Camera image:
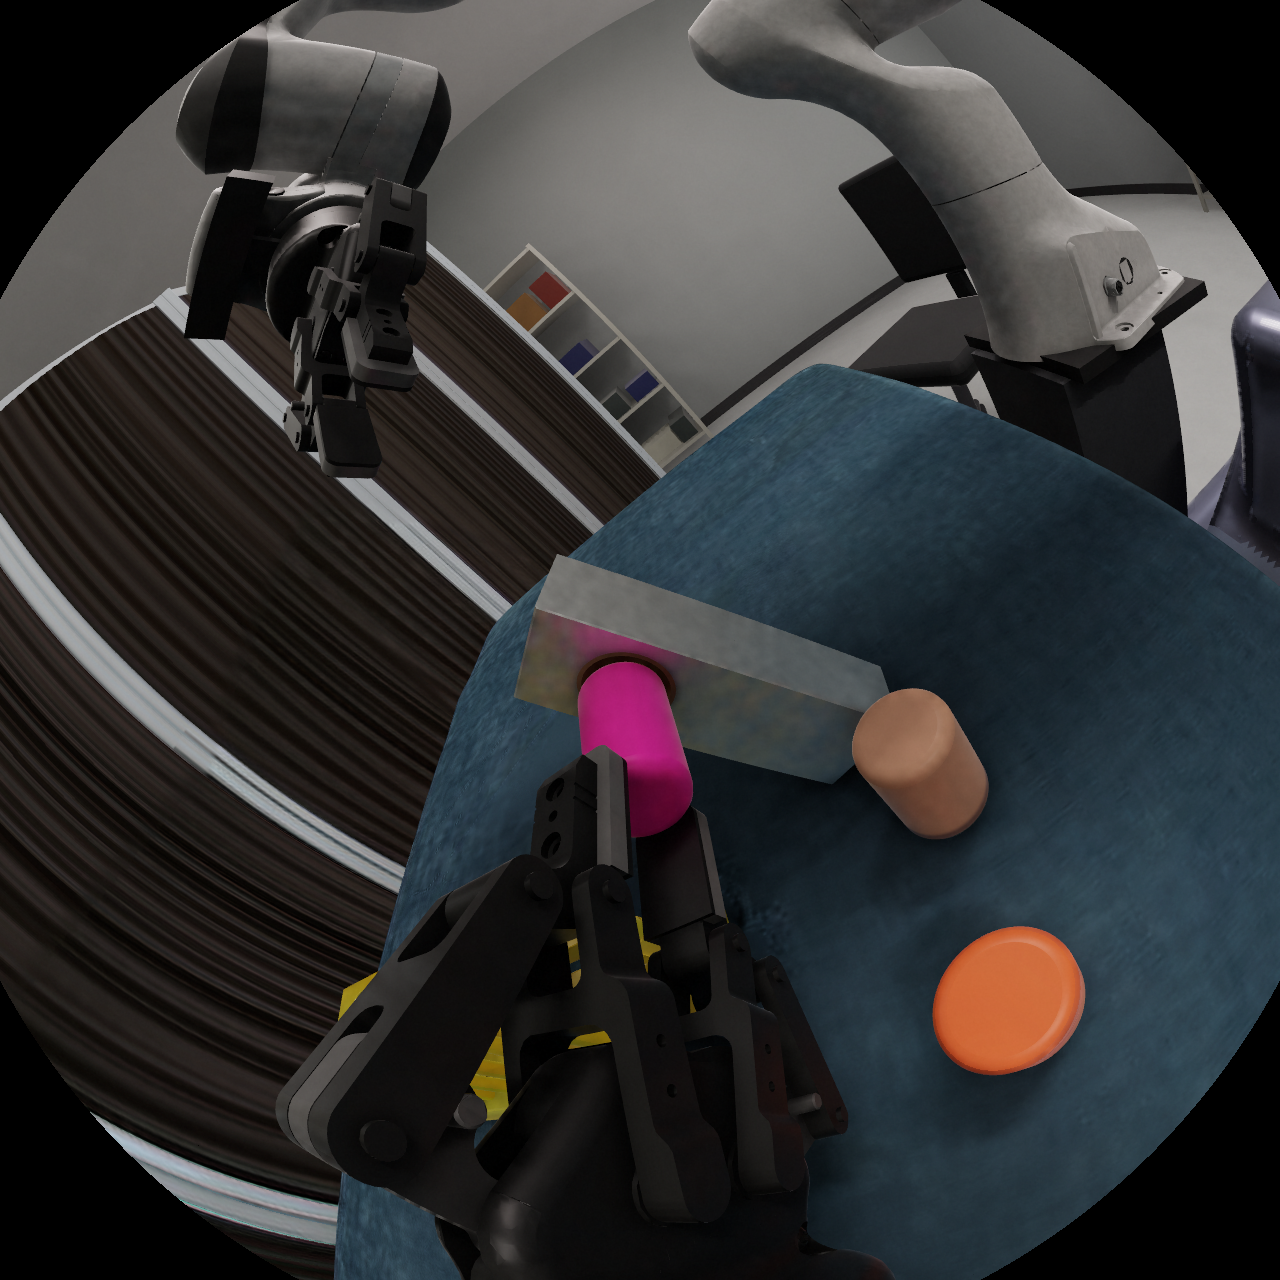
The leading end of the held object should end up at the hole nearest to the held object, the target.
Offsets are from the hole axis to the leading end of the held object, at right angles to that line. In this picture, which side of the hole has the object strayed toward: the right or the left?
It has strayed toward the left.
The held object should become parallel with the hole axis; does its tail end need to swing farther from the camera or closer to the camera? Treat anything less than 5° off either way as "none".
farther
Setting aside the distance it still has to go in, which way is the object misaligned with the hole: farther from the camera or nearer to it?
Nearer
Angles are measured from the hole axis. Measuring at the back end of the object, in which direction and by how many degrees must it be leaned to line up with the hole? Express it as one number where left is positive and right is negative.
+13°
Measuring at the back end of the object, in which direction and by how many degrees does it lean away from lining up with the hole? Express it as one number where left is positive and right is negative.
-13°
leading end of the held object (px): (622, 700)
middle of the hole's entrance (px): (625, 688)
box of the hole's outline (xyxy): [581, 656, 671, 717]
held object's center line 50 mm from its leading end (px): (647, 795)
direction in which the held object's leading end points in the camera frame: [-0.17, -0.42, 0.89]
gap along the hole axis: 7.6 mm
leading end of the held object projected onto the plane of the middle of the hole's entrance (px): (624, 685)
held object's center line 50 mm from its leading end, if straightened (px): (602, 825)
